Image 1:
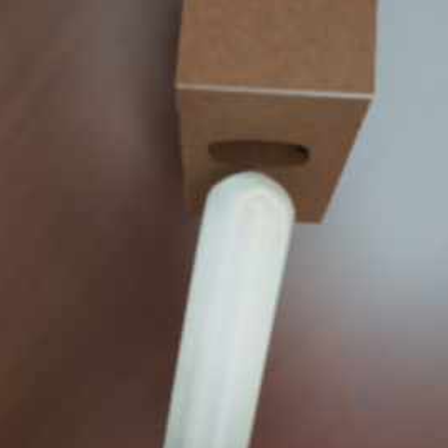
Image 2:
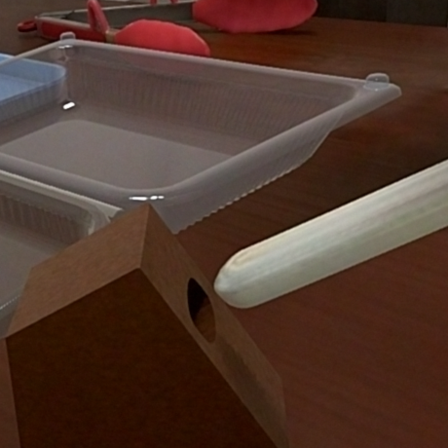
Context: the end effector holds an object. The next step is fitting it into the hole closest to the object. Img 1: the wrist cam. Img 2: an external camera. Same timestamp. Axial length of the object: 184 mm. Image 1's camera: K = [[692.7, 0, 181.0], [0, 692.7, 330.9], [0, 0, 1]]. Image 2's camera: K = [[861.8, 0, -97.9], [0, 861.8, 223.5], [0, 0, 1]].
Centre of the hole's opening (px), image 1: x=258, y=154
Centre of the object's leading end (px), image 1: x=256, y=175
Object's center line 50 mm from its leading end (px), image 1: x=207, y=426
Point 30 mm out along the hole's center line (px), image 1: x=248, y=296
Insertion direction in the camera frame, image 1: [0.09, -0.97, 0.21]
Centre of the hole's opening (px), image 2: x=201, y=310
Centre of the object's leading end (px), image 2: x=218, y=289
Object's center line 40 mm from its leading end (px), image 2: x=401, y=211
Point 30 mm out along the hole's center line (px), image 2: x=329, y=249
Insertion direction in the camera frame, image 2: [-0.72, 0.48, 0.50]
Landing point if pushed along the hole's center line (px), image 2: x=194, y=301
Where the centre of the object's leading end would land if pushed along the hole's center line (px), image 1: x=258, y=147
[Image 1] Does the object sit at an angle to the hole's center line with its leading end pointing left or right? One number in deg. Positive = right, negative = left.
6
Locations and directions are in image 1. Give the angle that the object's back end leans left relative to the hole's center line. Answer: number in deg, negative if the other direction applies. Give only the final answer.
6
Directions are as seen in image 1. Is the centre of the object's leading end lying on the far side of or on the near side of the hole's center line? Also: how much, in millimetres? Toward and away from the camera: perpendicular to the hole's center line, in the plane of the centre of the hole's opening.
Near side, 2.8 mm
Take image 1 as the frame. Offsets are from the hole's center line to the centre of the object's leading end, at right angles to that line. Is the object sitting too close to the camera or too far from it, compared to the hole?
Too close
